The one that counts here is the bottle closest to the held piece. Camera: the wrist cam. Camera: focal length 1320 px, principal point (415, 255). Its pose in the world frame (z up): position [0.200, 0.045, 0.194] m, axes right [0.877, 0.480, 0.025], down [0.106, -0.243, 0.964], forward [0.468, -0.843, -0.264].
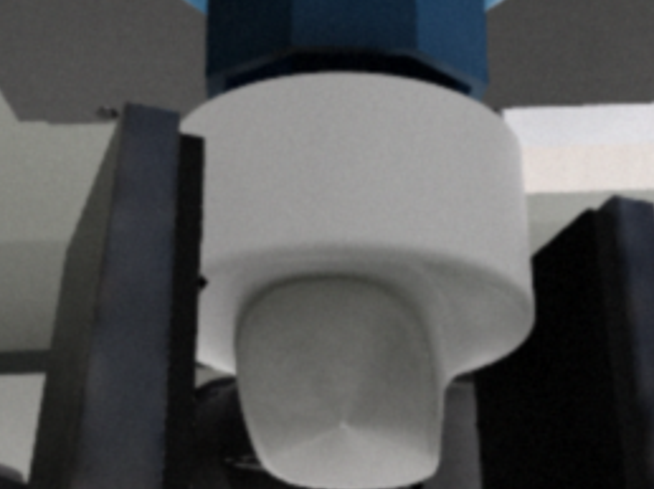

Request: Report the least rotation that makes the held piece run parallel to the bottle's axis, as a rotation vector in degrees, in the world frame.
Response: [7, 5, 0]
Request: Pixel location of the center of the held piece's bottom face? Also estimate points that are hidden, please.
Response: (346, 164)
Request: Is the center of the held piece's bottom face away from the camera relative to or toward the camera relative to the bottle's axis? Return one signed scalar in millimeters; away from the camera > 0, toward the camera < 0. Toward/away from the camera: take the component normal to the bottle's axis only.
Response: 0
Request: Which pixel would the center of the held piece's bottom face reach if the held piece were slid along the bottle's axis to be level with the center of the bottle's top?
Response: (346, 103)
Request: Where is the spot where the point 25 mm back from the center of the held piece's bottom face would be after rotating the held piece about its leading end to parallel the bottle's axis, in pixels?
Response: (350, 442)
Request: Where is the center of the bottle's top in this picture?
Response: (344, 103)
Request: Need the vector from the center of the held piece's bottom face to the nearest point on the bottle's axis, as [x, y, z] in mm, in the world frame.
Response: [-0.1, 0.0, 0.0]
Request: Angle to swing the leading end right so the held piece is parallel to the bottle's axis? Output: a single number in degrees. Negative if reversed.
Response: -1
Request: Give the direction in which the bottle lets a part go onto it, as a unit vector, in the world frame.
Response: [0.00, 0.00, -1.00]
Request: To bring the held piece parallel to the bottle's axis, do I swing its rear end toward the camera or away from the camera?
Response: away
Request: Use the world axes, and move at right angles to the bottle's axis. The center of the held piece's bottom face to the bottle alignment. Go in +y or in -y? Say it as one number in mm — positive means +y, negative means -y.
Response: 0
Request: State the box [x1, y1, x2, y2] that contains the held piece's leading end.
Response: [170, 72, 521, 236]
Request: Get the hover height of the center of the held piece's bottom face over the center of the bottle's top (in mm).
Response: 6 mm
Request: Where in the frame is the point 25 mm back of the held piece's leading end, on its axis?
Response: (343, 433)
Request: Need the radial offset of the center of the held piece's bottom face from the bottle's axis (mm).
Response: 0 mm
